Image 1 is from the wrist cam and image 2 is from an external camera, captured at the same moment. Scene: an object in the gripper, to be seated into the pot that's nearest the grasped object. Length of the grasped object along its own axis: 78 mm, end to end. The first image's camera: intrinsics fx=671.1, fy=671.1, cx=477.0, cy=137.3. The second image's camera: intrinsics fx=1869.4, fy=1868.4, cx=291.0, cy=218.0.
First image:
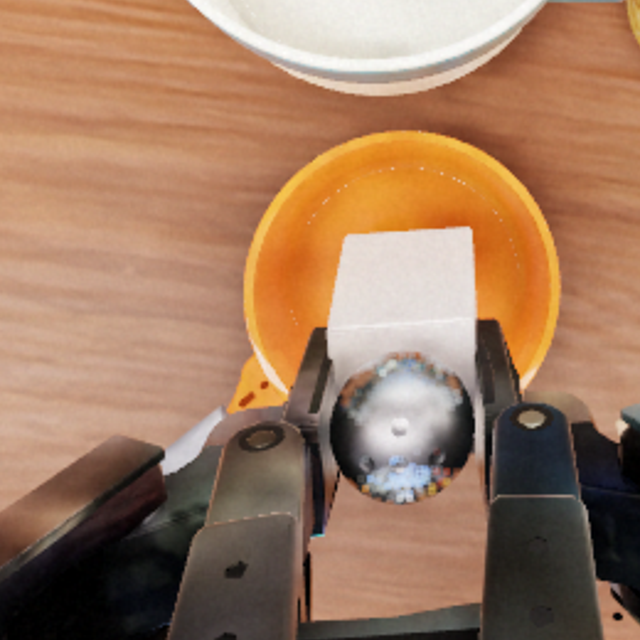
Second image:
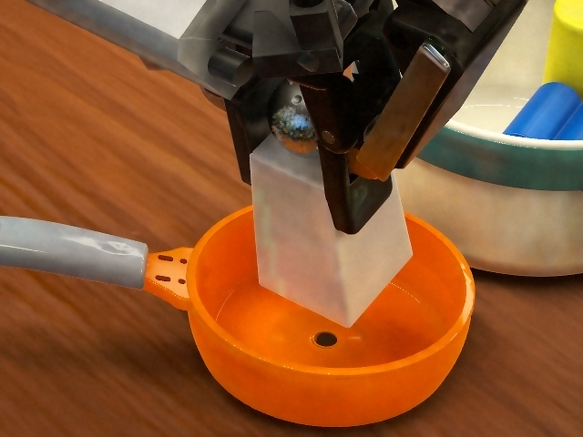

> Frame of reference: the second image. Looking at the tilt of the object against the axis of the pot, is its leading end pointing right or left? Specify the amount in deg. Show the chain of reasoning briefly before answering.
Leading end at (336, 271)
30 mm back along its center line: (326, 203)
If it were straight, that would be at (342, 191)
The difference has a component of 15.4 px left
At about 3.36 px/mm, that's 15.4 / 3.36 = 4.6 mm
Its rear end leans asin(4.6 / 30) = 9° that way, so its leading end points right
So: Right, 9°
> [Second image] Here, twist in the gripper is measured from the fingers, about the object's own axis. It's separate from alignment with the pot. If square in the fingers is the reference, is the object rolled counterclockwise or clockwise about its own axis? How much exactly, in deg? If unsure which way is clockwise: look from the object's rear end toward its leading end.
Counterclockwise, 1°
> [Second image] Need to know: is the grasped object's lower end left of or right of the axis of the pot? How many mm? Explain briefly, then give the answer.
Leading end at (336, 271), pot at (330, 279)
Gap along the axis ≈ 4.7 mm
Pushed straight in, it lands at (335, 283)
Its miss has a component of 4.9 px right
Scale that way ≈ 3.23 px/mm
Offset = 4.9 / 3.23 = 1.5 mm
So: Right, 1.5 mm
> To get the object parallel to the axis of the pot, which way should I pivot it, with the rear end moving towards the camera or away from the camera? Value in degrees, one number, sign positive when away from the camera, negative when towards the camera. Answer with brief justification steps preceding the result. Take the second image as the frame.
If it were straight, the object would be seen about 53° from end-on
It's seen about 42° from end-on
Its rear end leans 53 - 42 = 11° towards the camera, so its leading end points away from the camera
So: 11
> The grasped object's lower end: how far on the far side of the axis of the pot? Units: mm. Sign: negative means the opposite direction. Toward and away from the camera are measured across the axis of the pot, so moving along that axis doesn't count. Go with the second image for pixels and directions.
-1.6
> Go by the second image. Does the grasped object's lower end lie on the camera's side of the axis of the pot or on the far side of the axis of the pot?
Camera's side
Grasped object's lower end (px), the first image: (412, 290)
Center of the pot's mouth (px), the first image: (405, 287)
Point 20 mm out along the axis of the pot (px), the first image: (403, 295)
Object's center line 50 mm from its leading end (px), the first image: (406, 378)
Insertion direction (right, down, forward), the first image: [-0.08, 0.11, 0.99]
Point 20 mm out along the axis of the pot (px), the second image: (334, 227)
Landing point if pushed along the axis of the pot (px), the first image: (412, 288)
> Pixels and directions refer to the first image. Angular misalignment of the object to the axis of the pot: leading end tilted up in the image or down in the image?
Up
